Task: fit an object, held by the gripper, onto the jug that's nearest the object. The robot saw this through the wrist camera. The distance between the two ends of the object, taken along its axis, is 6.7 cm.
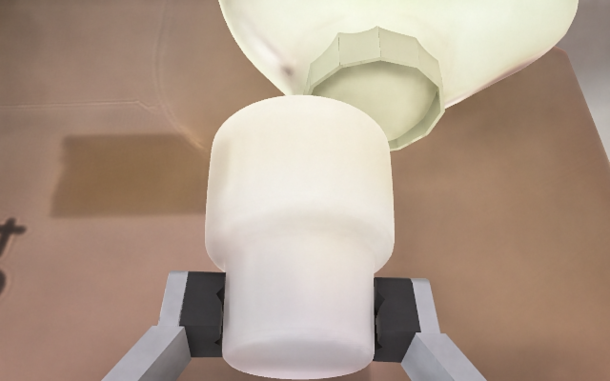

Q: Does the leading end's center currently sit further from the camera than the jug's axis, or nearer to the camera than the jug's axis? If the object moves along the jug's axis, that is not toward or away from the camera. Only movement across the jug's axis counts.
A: Nearer
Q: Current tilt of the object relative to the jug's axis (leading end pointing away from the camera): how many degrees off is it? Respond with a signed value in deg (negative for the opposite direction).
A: 1
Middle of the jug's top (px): (372, 111)
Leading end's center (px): (300, 155)
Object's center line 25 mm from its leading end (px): (299, 220)
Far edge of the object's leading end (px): (307, 202)
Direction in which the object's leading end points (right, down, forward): [0.01, -0.83, 0.56]
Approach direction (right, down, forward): [0.01, -0.84, 0.54]
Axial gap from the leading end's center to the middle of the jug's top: 22 mm
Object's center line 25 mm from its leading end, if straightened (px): (299, 221)
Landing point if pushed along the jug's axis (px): (301, 104)
